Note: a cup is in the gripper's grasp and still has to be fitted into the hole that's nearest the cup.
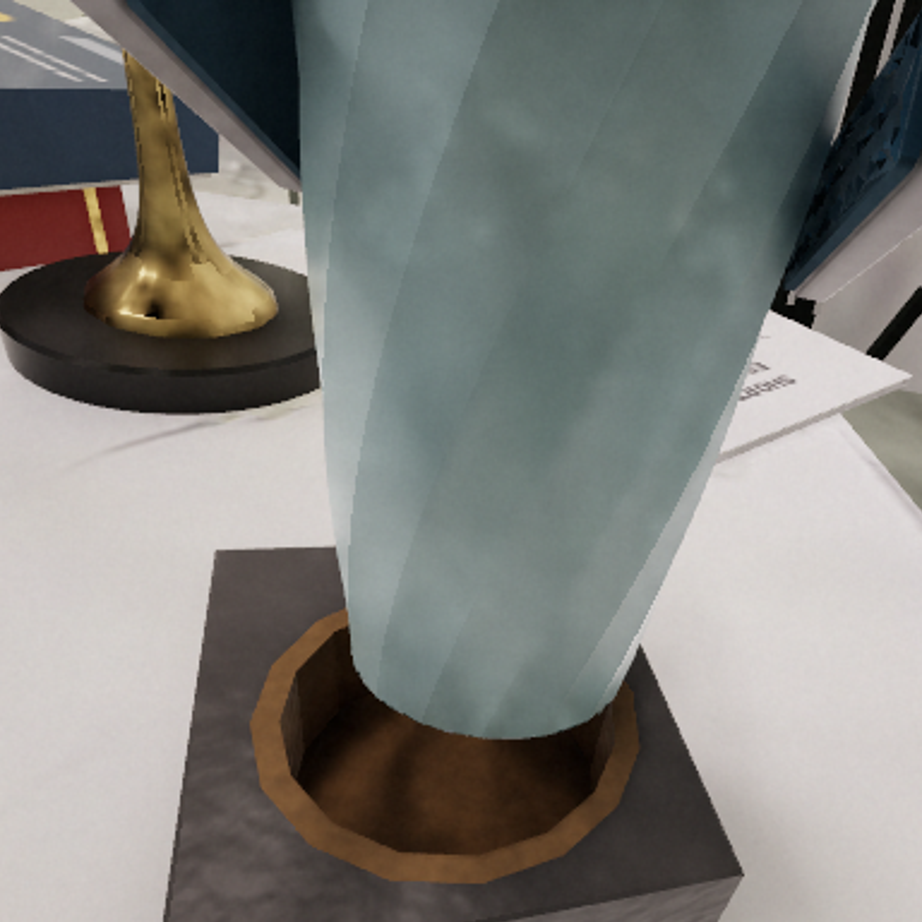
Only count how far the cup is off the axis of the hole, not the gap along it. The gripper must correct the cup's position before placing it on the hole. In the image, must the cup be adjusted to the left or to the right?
To the left

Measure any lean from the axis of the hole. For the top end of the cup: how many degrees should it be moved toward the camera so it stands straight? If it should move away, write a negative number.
+11°

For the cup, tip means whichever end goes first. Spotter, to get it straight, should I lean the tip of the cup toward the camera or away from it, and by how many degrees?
Away from the camera, 11°

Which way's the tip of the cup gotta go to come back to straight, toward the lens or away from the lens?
Away

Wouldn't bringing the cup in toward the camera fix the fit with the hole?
Yes
